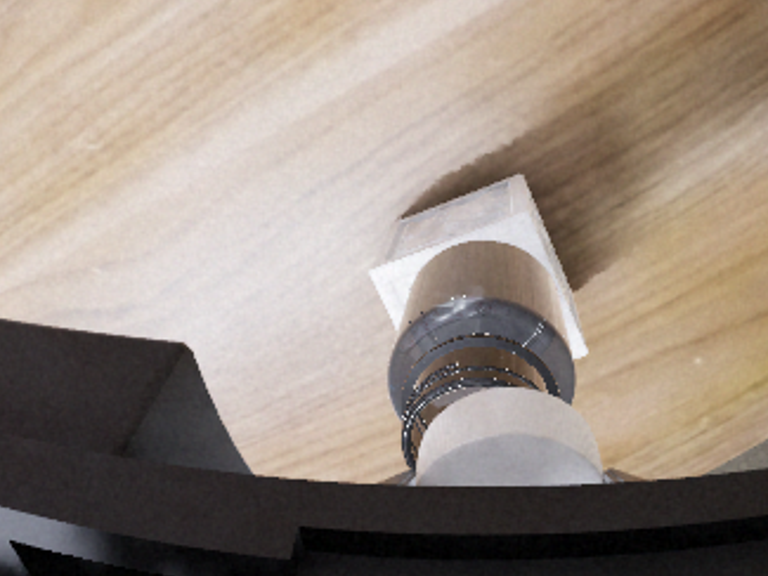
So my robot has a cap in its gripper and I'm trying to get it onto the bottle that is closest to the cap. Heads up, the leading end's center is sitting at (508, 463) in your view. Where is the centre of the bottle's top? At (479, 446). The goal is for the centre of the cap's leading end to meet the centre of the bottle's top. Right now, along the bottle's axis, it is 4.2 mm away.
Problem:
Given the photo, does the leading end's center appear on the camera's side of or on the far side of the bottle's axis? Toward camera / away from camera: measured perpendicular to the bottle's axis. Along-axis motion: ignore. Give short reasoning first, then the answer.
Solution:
Leading end at (508, 463), bottle at (479, 446)
Gap along the axis ≈ 4.2 mm
Pushed straight on, it lands at (508, 452)
Its miss has a component of 5.8 px away from the camera
Scale that way ≈ 3.81 px/mm
Offset = 5.8 / 3.81 = 1.5 mm
=> Far side
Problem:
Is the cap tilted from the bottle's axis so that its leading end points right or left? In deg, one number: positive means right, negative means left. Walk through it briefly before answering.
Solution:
Leading end at (508, 463)
10 mm back along its center line: (509, 489)
If it were straight, that would be at (509, 490)
The difference has a component of 0.3 px right
At about 5.14 px/mm, that's 0.3 / 5.14 = 0.1 mm
Its back end leans asin(0.1 / 10) = 1° that way, so its leading end points left
=> -1
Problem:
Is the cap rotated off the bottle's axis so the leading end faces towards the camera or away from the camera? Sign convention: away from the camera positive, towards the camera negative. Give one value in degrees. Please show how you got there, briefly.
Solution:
If it were straight, the cap would be seen about 34° from end-on
It's seen about 33° from end-on
Its back end leans 34 - 33 = 1° towards the camera, so its leading end points away from the camera
=> 1
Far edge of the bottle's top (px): (479, 507)
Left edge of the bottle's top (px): (399, 444)
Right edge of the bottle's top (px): (558, 445)
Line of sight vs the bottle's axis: 33°
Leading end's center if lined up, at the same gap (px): (478, 457)
